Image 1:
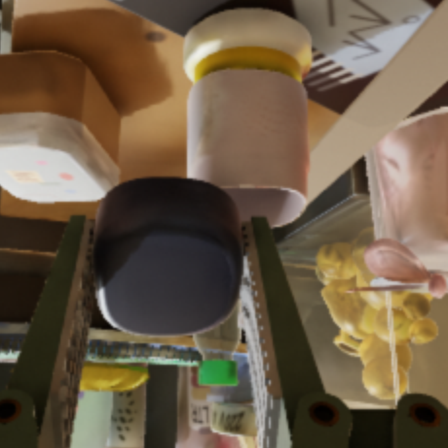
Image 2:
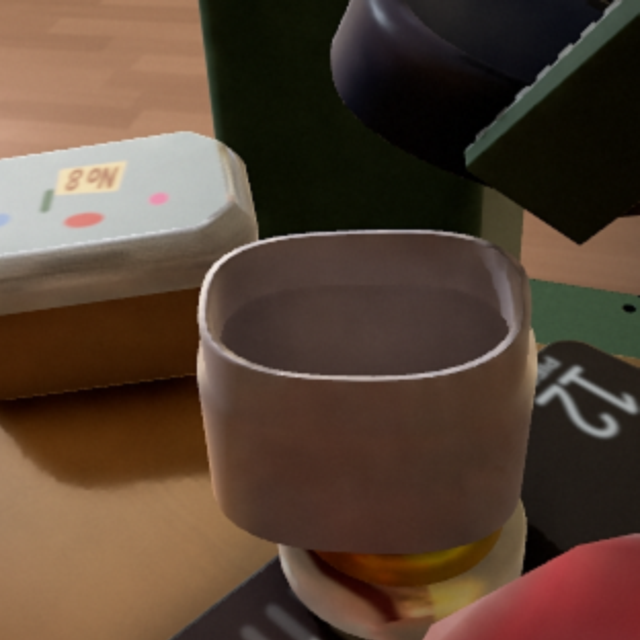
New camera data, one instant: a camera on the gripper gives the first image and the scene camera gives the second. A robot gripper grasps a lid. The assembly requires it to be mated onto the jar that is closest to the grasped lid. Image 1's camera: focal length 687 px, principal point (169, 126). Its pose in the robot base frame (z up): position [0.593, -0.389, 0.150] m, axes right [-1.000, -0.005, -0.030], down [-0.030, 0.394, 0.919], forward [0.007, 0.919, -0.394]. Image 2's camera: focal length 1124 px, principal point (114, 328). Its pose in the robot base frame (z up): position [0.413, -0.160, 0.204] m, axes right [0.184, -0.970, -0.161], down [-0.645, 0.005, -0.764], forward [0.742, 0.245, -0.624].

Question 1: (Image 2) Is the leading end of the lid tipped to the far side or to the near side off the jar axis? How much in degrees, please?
1 deg to the far side
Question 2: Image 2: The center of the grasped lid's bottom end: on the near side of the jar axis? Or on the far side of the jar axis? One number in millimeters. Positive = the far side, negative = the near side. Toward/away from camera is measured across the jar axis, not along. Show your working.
Image 2: leading end at (496, 118), jar at (359, 299)
Image 1: leading end at (168, 241), jar at (247, 210)
Let g be the gap along the axis, d the offset away from image 2's camera, and s the offset to the right in image 2
s ≈ 22.3 mm
In image 2 it looks 30.4 mm out along the axis: 0.78 g + 0.62 d - 0.05 s = 30.4
In image 1 it looks -24.7 mm across the axis (right is positive): -0.99 d + 0.14 s = -24.7
Solving: g = 18.1 mm, d = 28.1 mm
=> 28.1
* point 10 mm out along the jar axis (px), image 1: (247, 237)
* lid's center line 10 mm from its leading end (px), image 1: (168, 267)
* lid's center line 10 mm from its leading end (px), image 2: (524, 70)
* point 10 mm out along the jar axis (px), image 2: (357, 252)
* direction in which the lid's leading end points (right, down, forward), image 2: [-0.24, 0.68, 0.69]
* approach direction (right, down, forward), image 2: [0.16, 0.76, 0.62]
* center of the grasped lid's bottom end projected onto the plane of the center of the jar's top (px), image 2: (491, 204)
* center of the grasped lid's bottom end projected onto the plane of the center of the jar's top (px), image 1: (170, 187)
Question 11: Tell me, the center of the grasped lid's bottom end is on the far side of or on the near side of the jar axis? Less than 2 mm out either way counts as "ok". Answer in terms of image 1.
near side
